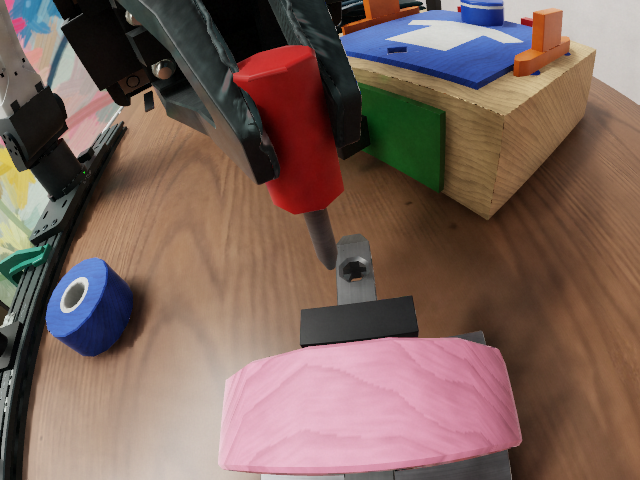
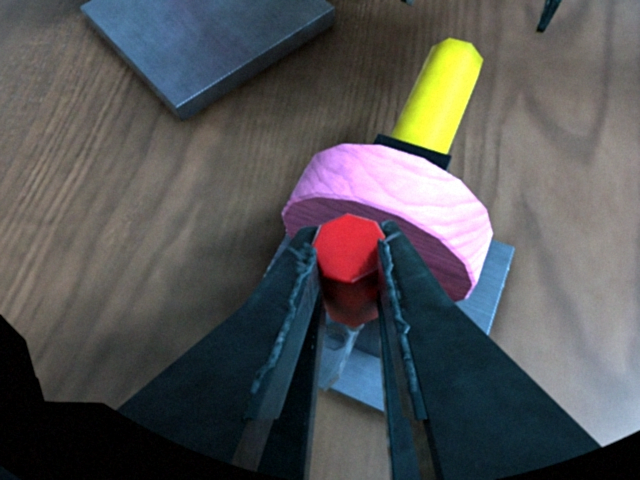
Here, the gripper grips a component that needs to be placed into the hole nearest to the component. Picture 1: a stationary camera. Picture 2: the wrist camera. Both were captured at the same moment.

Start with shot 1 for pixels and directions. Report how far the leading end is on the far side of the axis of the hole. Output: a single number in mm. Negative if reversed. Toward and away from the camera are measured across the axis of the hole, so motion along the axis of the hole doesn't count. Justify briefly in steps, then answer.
Shot 1: leading end at [331, 266], hole at [354, 269]
Shot 2: leading end at [354, 328], hole at [334, 335]
Let g be the gap along the axis, d the offset away from shot 1's camera, and s the offset to the right in shot 1
s ≈ -6.1 mm
In shot 1 it looks 2.0 mm out along the axis: 0.59 g + 0.8 d + 0.04 s = 2.0
In shot 2 it looks 1.4 mm out along the axis: 0.27 g - 0.9 d + 0.34 s = 1.4
Solving: g = 6.4 mm, d = -1.9 mm
=> -1.9

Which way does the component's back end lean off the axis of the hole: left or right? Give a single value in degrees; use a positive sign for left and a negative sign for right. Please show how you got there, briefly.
Leading end at [331, 266]
50 mm back along its center line: [280, 94]
If it were straight, that would be at [275, 96]
The difference has a component of 5.3 px right
At about 5.73 px/mm, that's 5.3 / 5.73 = 0.9 mm
Its back end leans asin(0.9 / 50) = 1° that way, so its leading end points left
=> -1

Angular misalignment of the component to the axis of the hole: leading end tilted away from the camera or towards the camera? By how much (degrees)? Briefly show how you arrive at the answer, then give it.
If it were straight, the component would be seen about 38° from end-on
It's seen about 38° from end-on
Its back end leans 38 - 38 = 0°
=> 0°

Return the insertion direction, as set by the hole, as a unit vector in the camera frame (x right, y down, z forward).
[0.22, 0.65, 0.73]

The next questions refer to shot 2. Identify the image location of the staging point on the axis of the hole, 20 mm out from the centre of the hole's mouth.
[331, 315]

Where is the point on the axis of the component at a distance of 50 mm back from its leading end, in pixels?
[350, 260]

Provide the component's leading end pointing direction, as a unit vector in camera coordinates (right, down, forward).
[0.08, 0.45, 0.89]

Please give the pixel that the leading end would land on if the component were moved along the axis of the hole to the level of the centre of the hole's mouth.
[354, 334]

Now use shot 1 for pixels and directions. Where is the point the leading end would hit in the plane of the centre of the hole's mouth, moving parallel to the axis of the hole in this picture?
[335, 279]
